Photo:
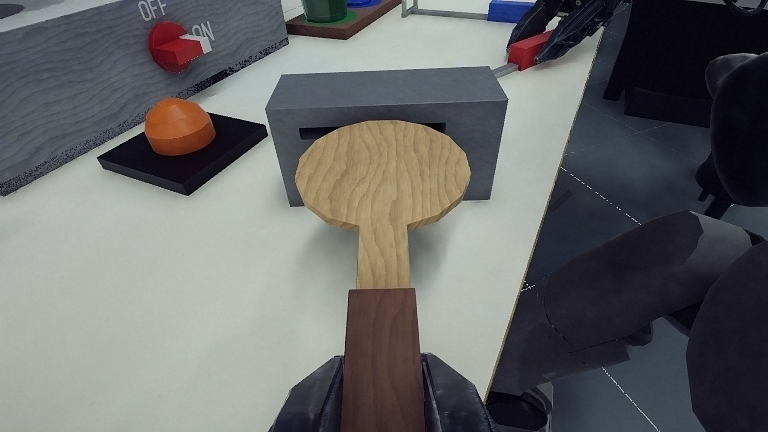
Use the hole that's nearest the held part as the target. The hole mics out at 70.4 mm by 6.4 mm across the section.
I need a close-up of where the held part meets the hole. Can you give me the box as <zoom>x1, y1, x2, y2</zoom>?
<zoom>180, 0, 600, 420</zoom>
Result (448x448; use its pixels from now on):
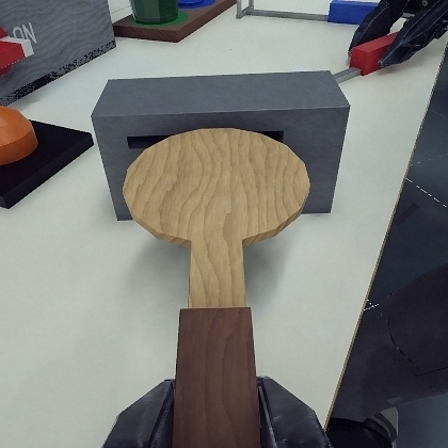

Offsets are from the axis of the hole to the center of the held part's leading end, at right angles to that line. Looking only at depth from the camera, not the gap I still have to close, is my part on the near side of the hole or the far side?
It's on the near side.

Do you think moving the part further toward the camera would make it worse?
Yes

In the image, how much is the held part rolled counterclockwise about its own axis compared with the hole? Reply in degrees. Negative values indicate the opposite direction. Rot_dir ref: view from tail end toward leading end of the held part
0

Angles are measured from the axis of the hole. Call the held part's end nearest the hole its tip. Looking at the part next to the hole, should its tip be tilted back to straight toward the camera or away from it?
Its tip should be tilted back away from the camera.

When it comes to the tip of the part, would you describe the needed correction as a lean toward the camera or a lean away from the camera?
Away

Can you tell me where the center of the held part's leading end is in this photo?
[215, 132]

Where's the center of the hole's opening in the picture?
[205, 139]

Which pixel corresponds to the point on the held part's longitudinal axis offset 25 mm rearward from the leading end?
[215, 165]

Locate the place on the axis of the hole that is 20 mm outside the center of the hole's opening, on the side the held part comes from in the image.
[204, 163]

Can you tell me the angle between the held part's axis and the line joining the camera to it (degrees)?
31

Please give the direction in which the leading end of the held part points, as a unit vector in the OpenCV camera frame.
[-0.01, -0.70, 0.71]

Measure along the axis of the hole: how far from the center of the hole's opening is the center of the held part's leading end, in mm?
3.9 mm

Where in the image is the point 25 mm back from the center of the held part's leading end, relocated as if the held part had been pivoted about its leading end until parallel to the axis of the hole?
[216, 163]

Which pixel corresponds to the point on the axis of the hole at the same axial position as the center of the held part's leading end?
[205, 144]

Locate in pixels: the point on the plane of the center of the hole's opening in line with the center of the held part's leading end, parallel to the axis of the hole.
[215, 127]

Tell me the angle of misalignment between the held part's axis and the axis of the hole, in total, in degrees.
3
